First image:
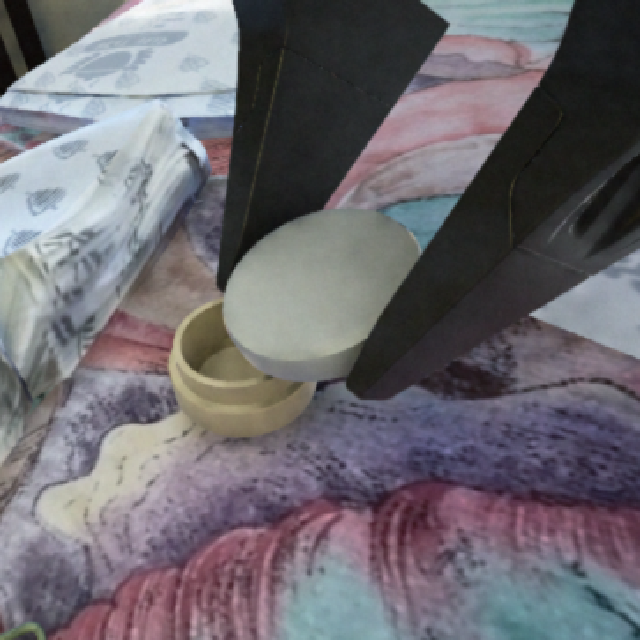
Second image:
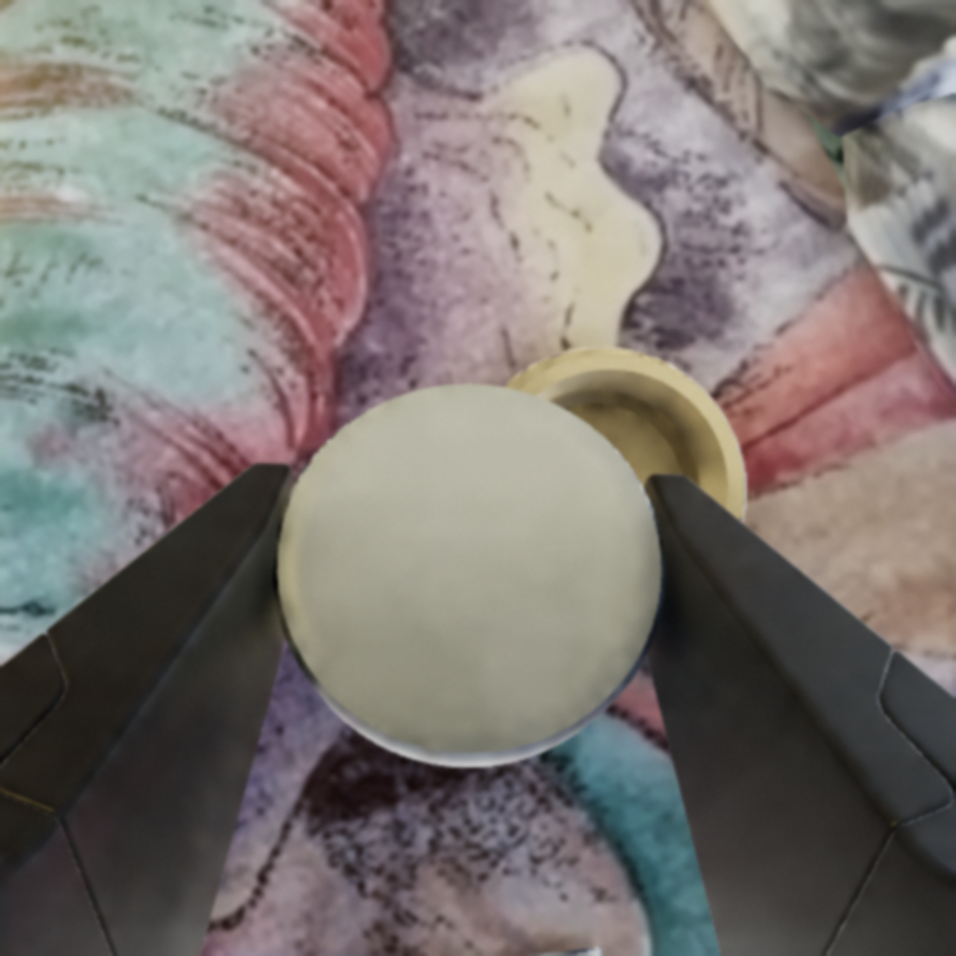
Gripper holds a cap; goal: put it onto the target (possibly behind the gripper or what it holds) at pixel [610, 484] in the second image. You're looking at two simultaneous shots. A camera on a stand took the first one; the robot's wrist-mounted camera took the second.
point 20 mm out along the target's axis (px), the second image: [639, 472]
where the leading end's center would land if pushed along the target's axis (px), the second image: [470, 571]
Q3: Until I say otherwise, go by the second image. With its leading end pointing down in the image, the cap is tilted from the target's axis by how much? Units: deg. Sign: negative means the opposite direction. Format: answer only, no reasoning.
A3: 18
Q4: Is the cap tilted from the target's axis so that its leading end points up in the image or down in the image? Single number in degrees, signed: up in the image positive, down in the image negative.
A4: -18
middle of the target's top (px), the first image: [236, 337]
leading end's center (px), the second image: [468, 576]
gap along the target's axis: 16.2 mm
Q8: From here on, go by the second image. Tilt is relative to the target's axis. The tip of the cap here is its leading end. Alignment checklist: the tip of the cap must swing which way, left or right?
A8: right
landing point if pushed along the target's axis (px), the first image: [320, 353]
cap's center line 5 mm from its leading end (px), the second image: [470, 562]
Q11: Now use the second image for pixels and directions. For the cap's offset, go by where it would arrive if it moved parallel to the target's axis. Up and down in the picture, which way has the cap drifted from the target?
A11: Down
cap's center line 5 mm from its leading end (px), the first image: [314, 289]
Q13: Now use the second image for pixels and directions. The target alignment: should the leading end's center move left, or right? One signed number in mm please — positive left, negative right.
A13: -17.8
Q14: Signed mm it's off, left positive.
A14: 17.8 mm
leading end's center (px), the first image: [321, 303]
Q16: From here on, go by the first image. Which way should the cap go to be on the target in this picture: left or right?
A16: left
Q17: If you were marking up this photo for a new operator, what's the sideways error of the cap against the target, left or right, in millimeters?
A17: Right, 19.4 mm
